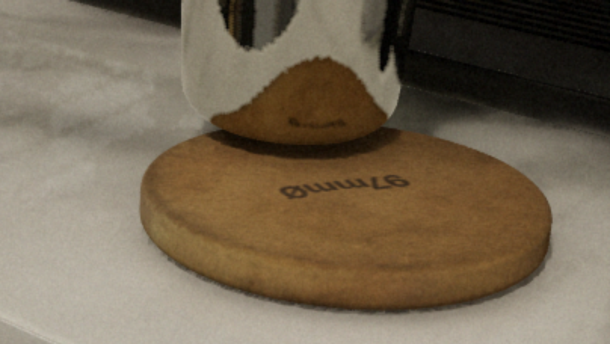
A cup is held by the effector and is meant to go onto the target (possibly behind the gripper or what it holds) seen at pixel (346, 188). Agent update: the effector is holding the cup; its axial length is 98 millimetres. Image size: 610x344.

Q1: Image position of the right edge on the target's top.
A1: (551, 204)
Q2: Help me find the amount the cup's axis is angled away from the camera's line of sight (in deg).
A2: 70.9
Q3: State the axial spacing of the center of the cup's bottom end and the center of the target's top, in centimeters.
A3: 0.34
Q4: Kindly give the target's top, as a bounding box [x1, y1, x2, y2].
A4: [142, 119, 550, 269]
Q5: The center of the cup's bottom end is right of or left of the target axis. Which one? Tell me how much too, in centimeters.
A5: 1.63 cm left
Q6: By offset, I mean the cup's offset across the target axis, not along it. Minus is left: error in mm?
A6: -16.3 mm
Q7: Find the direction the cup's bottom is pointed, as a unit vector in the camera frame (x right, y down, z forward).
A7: [-0.08, 0.91, 0.40]
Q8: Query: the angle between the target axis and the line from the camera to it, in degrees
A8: 69.0
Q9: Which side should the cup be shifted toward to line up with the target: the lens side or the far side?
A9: the lens side
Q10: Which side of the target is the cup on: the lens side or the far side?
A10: the far side
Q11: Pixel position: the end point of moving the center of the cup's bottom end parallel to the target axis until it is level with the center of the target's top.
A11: (286, 129)
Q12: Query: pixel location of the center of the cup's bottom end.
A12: (287, 117)
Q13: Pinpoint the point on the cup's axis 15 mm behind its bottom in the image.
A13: (292, 62)
